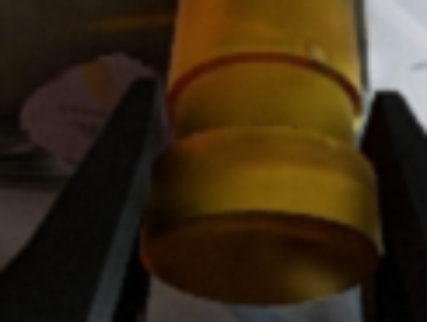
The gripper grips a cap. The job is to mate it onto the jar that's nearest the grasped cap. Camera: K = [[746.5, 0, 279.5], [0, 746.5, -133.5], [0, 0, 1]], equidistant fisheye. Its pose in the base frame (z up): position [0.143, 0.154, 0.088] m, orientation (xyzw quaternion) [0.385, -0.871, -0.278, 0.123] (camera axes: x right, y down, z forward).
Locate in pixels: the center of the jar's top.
(263, 176)
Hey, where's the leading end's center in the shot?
(262, 188)
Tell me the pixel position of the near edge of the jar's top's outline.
(264, 123)
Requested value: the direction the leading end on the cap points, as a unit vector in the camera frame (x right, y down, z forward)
[0.00, -0.58, 0.82]
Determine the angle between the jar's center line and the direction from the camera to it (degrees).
59°
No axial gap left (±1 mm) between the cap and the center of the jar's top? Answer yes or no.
No
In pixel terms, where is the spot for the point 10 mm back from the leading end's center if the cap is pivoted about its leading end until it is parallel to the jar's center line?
(261, 259)
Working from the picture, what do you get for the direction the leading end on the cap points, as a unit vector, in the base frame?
[0.00, 0.00, -1.00]
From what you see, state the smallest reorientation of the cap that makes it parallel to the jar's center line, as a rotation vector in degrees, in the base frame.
[0, 0, 0]
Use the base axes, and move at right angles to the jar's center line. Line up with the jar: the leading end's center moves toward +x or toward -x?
-x
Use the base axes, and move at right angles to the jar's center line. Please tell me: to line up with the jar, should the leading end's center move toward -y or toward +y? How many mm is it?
+y, 1.5 mm
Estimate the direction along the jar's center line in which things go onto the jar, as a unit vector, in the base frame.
[0.00, 0.00, -1.00]
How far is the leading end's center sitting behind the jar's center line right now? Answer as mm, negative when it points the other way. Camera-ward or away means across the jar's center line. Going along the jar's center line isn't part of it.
-2.2
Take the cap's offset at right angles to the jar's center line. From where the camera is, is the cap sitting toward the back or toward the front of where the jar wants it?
front
